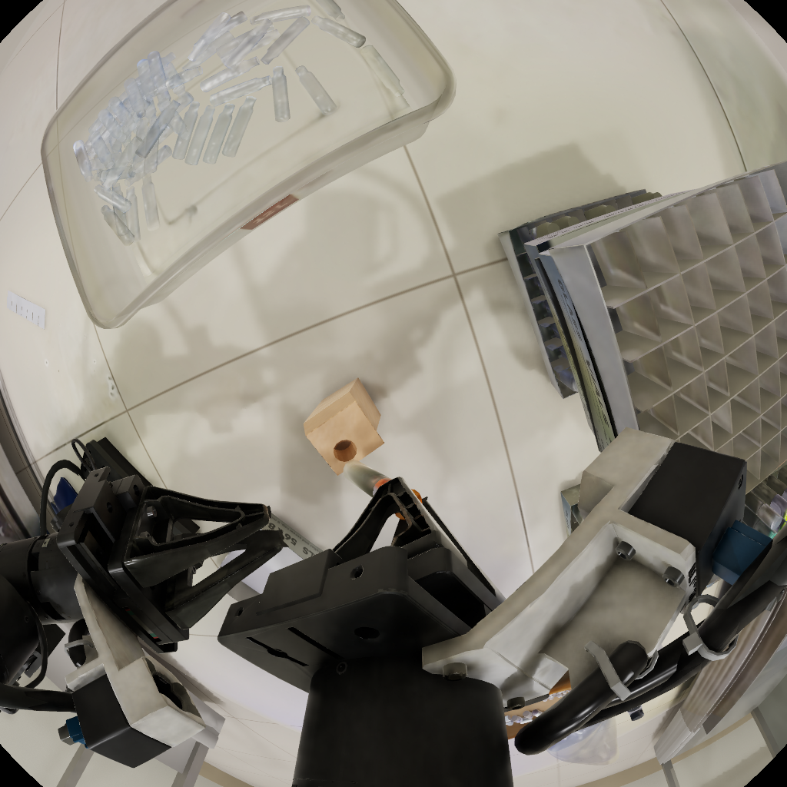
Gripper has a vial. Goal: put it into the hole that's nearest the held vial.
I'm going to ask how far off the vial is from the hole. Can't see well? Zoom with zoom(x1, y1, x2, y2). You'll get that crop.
zoom(300, 430, 420, 550)
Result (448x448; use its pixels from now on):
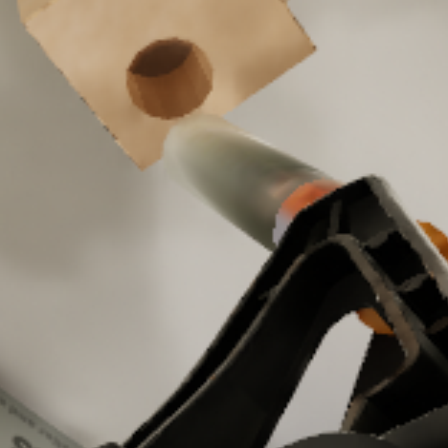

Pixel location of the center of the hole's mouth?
(170, 79)

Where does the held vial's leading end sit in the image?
(198, 150)

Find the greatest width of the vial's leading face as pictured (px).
80

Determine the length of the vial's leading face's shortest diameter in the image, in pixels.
73

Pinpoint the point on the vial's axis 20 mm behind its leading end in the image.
(237, 175)

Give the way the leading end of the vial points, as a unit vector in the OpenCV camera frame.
[-0.43, -0.02, 0.90]

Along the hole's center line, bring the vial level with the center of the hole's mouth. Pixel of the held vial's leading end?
(168, 81)

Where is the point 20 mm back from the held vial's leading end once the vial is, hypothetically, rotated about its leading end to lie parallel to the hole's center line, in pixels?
(221, 202)

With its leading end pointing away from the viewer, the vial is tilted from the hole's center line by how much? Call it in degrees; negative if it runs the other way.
9.2

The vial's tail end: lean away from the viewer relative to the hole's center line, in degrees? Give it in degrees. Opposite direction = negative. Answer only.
-9.2

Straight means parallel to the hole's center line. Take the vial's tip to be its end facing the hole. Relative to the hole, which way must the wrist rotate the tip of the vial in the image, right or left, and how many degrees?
Right, 12.5 degrees

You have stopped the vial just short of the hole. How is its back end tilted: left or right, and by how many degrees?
Right, 12.5°

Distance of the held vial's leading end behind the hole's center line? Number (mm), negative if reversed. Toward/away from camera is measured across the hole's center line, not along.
0.3
